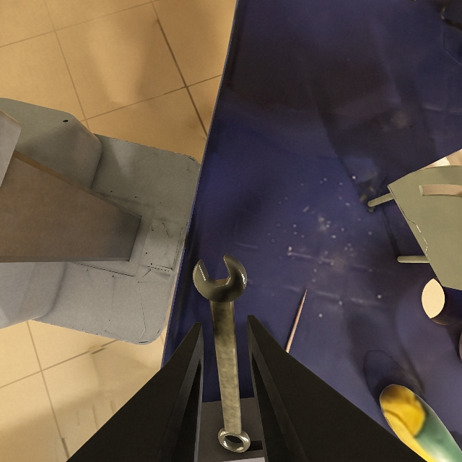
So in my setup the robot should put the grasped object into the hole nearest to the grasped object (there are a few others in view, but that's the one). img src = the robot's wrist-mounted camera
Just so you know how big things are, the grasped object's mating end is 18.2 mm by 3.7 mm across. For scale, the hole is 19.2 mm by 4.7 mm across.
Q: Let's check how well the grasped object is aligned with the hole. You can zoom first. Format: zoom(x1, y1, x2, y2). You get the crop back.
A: zoom(160, 342, 280, 462)
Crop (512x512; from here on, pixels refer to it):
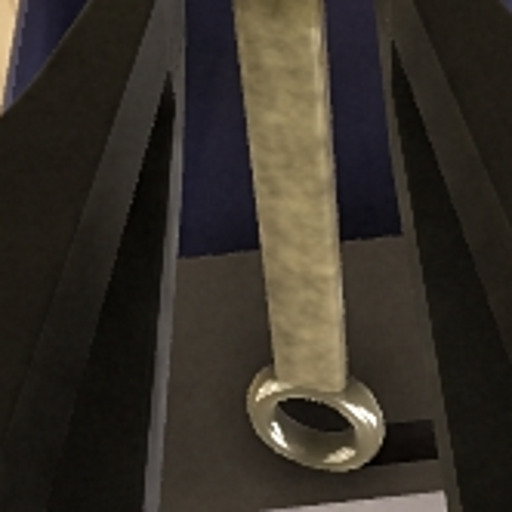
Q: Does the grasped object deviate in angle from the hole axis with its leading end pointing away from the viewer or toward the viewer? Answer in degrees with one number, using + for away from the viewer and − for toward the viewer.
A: 0.6
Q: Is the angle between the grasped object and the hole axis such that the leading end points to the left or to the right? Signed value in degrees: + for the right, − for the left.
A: -0.9
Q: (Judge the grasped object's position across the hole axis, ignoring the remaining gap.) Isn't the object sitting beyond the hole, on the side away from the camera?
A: No
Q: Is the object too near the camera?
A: Yes
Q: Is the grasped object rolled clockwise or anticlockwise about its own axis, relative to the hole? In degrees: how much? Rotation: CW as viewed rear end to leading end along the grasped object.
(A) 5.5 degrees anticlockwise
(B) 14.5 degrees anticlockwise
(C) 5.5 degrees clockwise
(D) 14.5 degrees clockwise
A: D
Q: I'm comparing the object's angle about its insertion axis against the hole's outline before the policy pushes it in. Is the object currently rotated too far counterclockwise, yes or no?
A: No.
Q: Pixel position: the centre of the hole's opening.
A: (384, 444)
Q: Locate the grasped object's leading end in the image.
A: (318, 458)
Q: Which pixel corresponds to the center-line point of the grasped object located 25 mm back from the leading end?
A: (307, 335)
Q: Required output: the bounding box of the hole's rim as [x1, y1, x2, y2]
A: [314, 418, 453, 470]
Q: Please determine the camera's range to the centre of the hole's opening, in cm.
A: 18.8 cm
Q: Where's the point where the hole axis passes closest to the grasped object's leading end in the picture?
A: (383, 433)
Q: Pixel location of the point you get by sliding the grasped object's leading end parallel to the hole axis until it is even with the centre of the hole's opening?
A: (320, 468)
